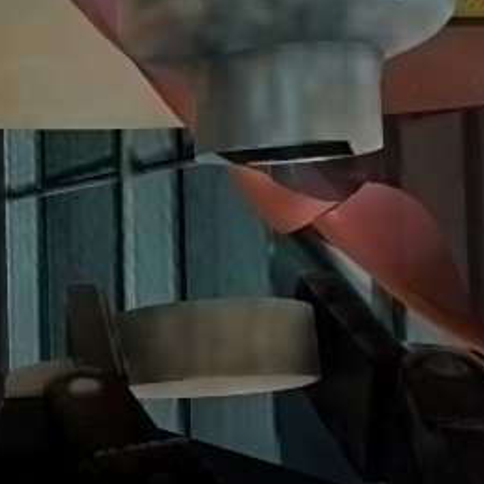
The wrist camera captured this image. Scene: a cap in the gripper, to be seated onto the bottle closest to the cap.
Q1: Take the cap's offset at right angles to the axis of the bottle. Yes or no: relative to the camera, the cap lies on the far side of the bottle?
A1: Yes
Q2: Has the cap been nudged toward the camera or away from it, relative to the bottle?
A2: Away from it
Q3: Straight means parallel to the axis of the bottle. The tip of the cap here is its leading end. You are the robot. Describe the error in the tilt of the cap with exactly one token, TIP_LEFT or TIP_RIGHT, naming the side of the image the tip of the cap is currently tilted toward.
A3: TIP_LEFT
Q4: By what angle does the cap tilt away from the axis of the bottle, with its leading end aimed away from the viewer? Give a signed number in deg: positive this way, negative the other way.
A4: 12
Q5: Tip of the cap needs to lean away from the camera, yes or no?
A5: No
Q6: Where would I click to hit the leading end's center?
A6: (202, 318)
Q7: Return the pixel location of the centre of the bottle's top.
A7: (286, 153)
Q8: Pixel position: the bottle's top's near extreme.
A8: (291, 141)
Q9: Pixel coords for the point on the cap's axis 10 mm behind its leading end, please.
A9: (208, 372)
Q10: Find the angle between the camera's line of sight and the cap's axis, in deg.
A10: 81
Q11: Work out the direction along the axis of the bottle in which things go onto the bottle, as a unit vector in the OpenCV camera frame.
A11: [-0.04, -1.00, 0.04]
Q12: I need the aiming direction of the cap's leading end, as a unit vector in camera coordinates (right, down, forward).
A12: [-0.05, -0.96, 0.27]
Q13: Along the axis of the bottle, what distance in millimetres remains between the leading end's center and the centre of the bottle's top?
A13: 28.5 mm
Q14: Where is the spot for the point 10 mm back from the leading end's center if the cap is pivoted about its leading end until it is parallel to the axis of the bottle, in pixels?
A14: (205, 372)
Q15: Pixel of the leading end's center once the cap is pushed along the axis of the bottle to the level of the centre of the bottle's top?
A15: (195, 165)
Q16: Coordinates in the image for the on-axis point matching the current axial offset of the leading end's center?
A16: (294, 319)
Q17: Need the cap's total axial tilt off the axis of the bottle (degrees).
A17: 13
